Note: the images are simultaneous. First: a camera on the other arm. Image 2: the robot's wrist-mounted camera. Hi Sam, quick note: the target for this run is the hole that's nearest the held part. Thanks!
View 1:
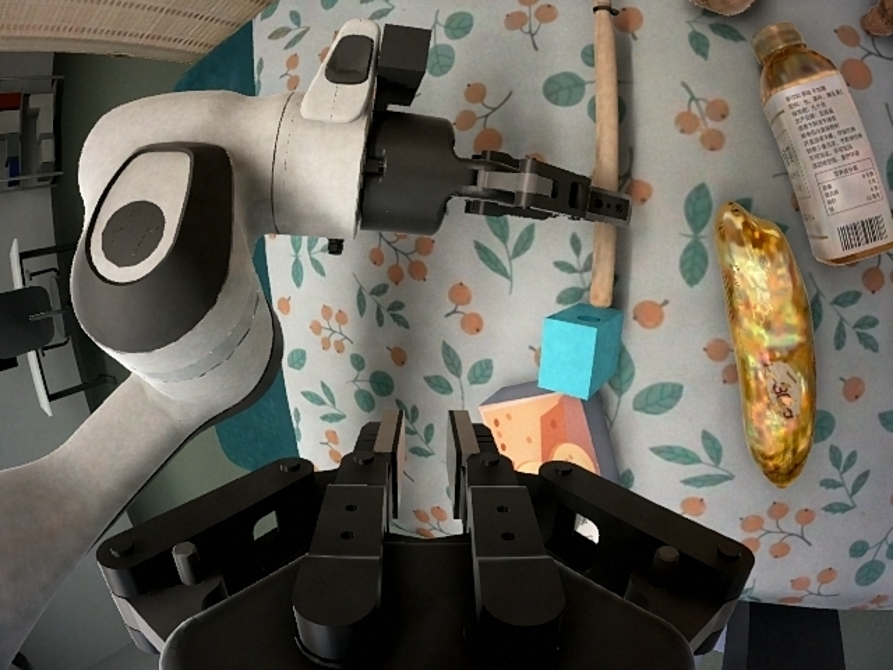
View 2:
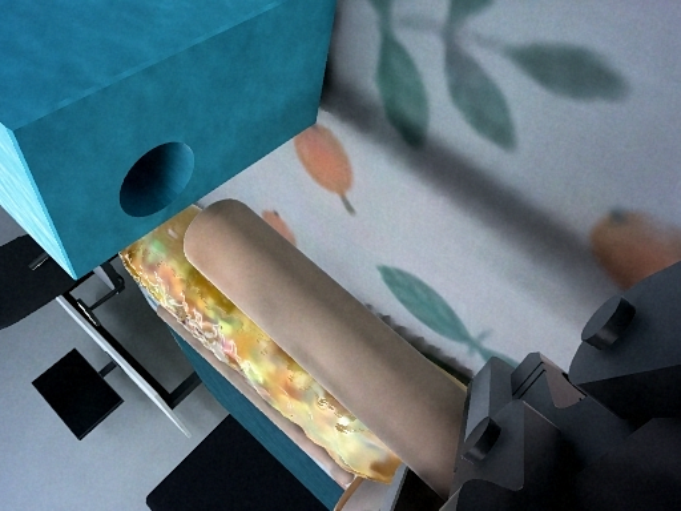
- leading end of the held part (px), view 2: (204, 220)
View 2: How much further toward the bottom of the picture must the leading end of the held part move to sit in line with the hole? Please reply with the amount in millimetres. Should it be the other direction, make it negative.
0.0
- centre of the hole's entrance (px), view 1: (589, 318)
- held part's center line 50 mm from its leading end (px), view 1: (604, 237)
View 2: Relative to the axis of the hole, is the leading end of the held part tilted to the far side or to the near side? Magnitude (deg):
far side, 1°
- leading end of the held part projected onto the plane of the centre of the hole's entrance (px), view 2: (174, 194)
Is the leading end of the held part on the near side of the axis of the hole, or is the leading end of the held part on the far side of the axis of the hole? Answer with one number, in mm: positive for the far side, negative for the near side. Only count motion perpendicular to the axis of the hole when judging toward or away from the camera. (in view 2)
7.3
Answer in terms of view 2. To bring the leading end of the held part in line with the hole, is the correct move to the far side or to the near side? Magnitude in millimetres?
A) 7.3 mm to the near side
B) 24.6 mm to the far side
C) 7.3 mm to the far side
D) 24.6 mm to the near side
A
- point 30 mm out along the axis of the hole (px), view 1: (593, 277)
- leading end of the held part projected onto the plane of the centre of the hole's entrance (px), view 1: (598, 319)
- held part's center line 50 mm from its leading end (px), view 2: (395, 391)
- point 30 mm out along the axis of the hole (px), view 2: (269, 278)
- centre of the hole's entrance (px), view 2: (158, 180)
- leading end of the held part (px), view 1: (600, 307)
